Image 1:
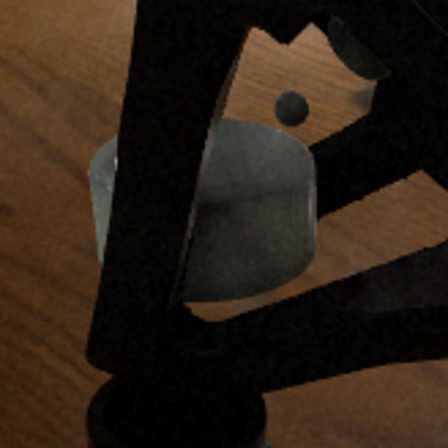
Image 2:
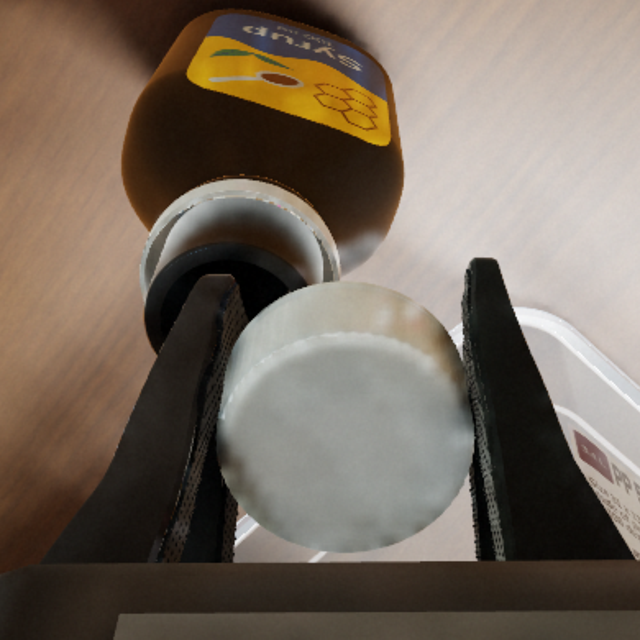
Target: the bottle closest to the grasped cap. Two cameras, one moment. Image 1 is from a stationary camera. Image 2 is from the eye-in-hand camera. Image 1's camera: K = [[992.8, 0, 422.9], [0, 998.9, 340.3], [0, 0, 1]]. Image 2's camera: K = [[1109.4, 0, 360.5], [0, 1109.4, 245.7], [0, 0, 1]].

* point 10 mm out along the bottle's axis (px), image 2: (223, 360)
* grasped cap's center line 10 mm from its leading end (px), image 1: (205, 182)
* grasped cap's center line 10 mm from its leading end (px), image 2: (345, 432)

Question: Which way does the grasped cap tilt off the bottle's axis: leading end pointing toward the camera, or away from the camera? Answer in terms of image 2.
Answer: away

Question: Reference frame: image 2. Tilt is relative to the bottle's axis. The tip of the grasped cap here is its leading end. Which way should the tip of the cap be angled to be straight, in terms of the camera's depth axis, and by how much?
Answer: Toward the camera, 4°
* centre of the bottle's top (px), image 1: (177, 408)
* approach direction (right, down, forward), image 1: [-0.12, 0.81, 0.57]
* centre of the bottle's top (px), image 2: (231, 323)
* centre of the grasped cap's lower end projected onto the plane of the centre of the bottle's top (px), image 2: (346, 326)
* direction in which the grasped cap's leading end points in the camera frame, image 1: [-0.06, 0.83, 0.55]
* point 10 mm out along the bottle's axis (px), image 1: (176, 350)
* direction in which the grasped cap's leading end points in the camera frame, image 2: [-0.02, -0.36, 0.93]
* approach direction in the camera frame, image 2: [0.00, -0.42, 0.91]

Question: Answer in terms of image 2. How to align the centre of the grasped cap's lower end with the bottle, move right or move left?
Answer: left

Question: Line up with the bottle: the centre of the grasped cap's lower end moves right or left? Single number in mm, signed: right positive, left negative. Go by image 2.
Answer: -16.1
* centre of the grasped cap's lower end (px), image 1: (209, 247)
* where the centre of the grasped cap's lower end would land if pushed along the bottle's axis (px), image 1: (209, 343)
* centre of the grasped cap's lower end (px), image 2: (345, 391)
